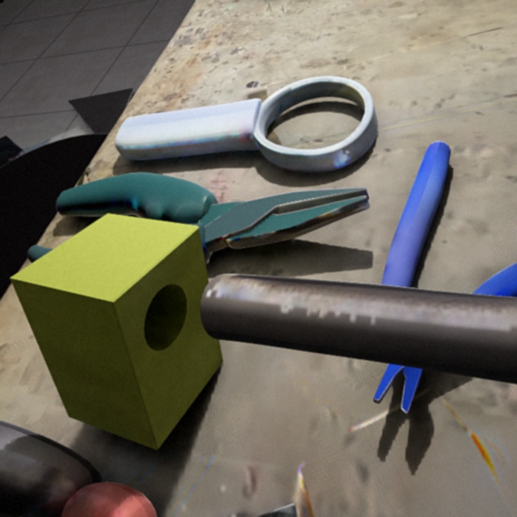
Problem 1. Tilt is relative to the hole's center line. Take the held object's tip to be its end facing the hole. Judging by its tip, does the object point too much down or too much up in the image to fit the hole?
down
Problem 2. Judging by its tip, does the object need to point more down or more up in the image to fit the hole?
up
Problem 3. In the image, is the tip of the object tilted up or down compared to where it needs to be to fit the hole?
down
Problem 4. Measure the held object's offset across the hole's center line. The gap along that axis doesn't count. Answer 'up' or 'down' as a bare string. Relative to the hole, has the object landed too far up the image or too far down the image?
up
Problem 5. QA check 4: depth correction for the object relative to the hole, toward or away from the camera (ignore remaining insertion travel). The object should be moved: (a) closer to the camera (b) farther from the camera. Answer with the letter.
b
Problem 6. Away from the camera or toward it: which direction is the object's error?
Toward the camera.
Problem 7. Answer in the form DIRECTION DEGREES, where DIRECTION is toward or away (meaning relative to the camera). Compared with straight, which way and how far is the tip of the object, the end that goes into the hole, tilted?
away 7
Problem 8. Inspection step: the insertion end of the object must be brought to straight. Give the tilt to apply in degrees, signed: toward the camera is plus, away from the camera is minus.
7°
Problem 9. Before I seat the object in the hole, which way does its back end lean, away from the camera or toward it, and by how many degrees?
Toward the camera, by 7 degrees.
